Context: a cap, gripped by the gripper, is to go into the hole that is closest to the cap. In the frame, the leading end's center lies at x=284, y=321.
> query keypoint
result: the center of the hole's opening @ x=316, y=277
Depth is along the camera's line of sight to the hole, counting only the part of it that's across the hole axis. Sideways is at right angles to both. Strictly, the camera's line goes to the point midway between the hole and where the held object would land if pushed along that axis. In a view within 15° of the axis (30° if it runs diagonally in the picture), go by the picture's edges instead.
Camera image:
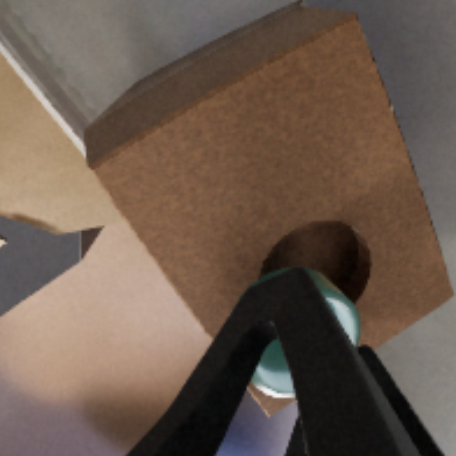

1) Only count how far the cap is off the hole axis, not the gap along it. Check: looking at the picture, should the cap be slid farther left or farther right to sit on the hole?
Farther right
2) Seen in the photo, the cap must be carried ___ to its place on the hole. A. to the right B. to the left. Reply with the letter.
A
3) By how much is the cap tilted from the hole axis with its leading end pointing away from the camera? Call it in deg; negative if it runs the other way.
1
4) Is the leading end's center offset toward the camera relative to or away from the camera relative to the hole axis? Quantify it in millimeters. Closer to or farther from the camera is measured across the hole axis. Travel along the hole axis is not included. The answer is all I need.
0.8 mm away
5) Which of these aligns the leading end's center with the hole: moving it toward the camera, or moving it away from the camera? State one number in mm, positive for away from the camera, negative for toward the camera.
-0.8
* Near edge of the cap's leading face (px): x=253, y=282
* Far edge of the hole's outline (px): x=343, y=315
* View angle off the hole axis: 38°
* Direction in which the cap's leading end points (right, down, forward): [-0.38, -0.41, 0.83]
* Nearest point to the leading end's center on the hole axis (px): x=325, y=287
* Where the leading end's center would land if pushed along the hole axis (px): x=277, y=310
